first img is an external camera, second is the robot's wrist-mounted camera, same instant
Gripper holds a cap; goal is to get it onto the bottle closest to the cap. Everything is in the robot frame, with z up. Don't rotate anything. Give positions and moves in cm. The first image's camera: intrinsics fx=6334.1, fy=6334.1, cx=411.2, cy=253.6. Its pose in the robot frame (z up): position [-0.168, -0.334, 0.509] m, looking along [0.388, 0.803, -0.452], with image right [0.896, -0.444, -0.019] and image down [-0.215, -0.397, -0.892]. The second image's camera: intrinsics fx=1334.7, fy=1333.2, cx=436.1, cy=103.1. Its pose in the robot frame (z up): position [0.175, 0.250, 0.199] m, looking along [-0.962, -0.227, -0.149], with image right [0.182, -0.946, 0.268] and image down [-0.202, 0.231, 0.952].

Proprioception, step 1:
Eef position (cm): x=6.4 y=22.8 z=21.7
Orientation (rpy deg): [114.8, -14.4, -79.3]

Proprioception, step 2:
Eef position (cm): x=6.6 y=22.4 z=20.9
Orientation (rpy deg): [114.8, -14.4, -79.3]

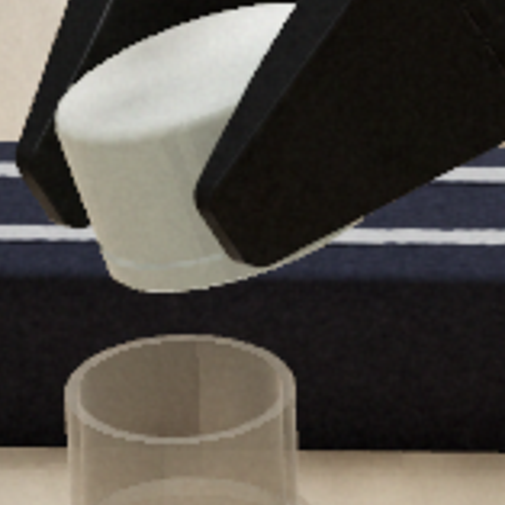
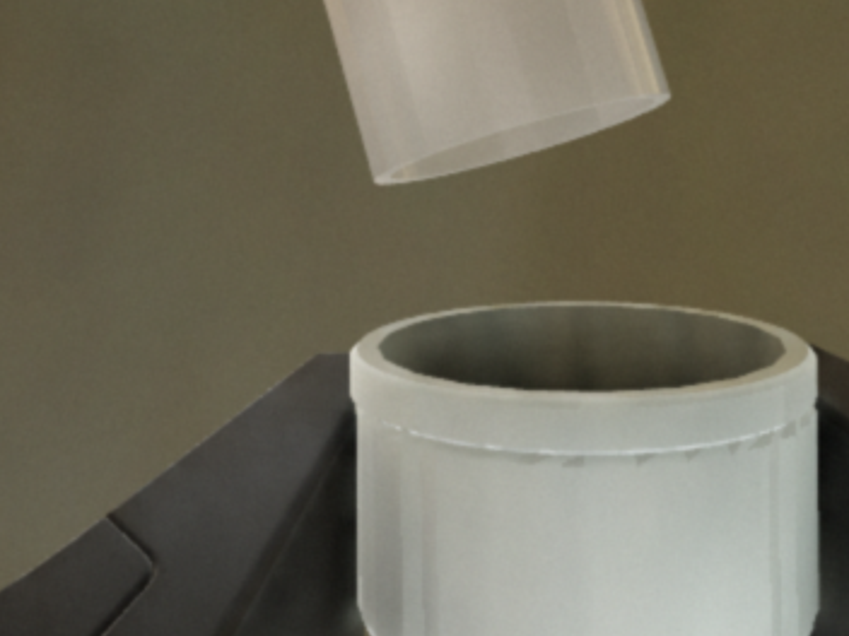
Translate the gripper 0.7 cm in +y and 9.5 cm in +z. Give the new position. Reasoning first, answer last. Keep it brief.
Now at x=6.6 y=22.4 z=20.9
Move by x=0.0 y=0.7 z=9.5
x: 6.6 + 0.0 = 6.6
y: 22.4 + 0.7 = 23.1
z: 20.9 + 9.5 = 30.4
=> x=6.6 y=23.1 z=30.4

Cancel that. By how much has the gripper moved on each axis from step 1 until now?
x=0.2 y=-0.4 z=-0.8

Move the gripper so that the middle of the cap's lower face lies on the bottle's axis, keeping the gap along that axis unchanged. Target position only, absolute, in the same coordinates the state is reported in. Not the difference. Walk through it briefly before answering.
Now at x=6.6 y=22.4 z=20.9
Move by x=-1.1 y=-0.3 z=0.0
x: 6.6 - 1.1 = 5.5
y: 22.4 - 0.3 = 22.1
z: 20.9 + 0.0 = 20.9
=> x=5.5 y=22.1 z=20.9
